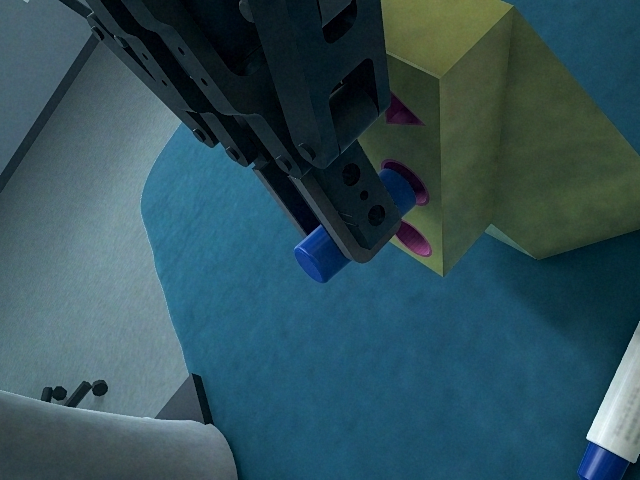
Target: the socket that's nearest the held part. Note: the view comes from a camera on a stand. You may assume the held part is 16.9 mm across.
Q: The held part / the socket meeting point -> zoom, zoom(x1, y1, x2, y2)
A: zoom(290, 150, 520, 380)
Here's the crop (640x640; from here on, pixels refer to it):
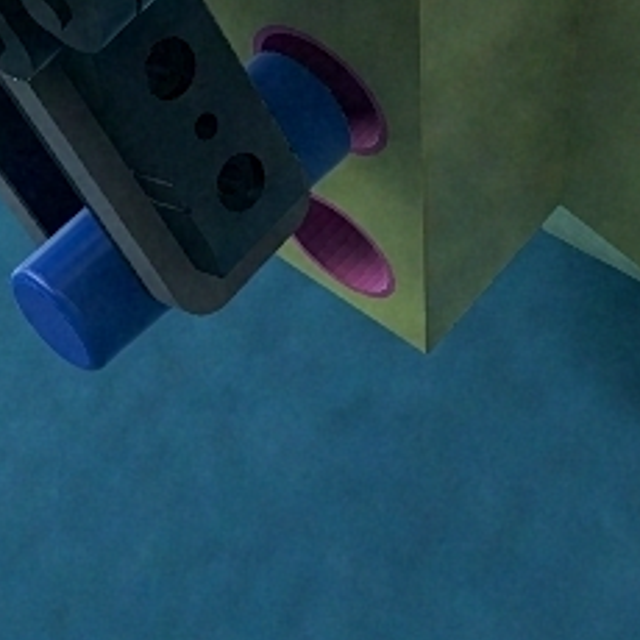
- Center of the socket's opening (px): x=319, y=91
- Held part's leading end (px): x=300, y=106
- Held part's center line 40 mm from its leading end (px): x=68, y=310
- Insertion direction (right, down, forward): [0.67, -0.68, 0.29]
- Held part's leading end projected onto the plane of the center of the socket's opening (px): x=317, y=89
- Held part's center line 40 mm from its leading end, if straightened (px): x=83, y=332
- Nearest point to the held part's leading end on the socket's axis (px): x=302, y=109
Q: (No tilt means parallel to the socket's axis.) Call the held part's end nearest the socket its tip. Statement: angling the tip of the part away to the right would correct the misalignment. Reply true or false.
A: false
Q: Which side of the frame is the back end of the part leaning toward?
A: Left
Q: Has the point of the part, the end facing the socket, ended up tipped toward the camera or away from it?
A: Away from it
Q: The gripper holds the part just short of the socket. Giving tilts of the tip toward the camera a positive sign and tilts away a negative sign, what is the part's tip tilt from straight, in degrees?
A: -3°
